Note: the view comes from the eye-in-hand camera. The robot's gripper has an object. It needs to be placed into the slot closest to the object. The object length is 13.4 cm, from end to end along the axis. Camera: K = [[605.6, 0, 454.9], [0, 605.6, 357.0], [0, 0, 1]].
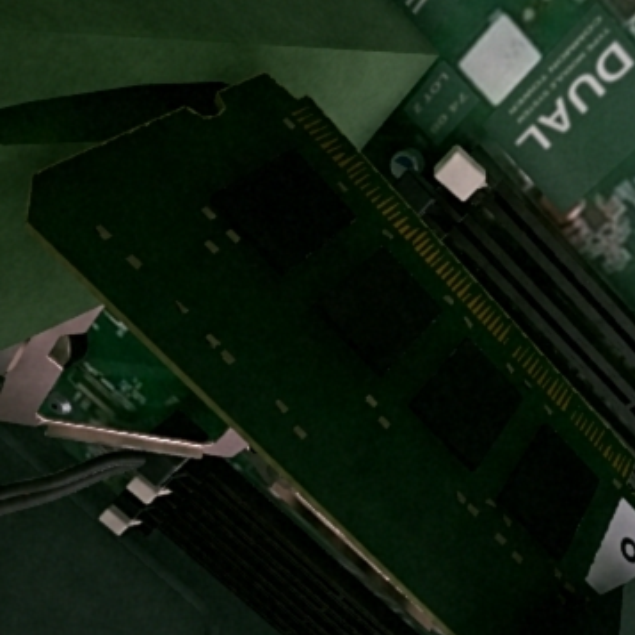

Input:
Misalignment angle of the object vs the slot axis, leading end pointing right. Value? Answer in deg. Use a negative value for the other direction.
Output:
1
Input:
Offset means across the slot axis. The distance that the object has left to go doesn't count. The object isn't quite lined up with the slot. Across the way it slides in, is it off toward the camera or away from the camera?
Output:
toward
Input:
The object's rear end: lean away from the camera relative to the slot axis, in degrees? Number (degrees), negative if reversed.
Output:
1
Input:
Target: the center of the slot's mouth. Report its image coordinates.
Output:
(146, 111)
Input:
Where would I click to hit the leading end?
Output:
(158, 120)
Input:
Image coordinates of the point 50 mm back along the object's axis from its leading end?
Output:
(520, 497)
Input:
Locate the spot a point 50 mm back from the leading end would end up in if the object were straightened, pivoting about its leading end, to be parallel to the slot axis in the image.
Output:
(530, 492)
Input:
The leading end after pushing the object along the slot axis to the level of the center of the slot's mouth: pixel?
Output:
(138, 100)
